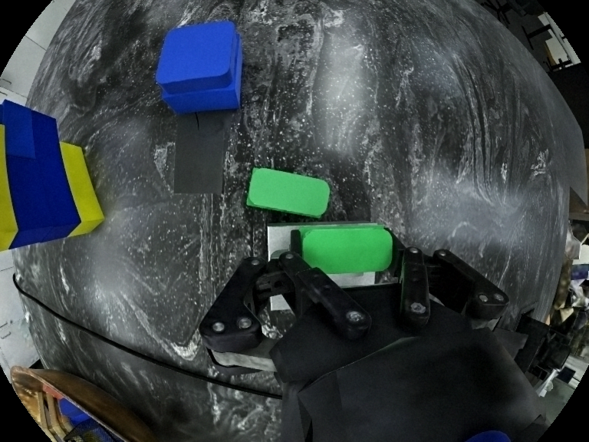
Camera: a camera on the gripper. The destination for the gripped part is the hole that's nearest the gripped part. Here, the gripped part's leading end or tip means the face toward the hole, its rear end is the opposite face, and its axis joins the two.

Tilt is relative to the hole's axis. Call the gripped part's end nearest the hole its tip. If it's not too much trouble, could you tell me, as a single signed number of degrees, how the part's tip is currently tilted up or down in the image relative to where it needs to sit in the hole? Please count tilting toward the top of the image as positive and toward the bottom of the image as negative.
-5°
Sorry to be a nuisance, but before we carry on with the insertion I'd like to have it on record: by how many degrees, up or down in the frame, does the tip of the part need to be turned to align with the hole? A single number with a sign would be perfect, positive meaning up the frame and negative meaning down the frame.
+5°
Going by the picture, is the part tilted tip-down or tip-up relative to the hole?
tip-down
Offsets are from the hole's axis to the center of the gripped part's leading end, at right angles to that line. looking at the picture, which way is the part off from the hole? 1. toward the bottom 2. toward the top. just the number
2
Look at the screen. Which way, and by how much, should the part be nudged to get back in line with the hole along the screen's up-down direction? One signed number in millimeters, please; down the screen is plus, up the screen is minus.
+14 mm
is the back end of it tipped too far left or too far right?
left
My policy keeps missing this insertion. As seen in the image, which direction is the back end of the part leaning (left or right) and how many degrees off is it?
Left, 8 degrees
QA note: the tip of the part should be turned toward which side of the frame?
Left
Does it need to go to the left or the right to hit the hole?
left
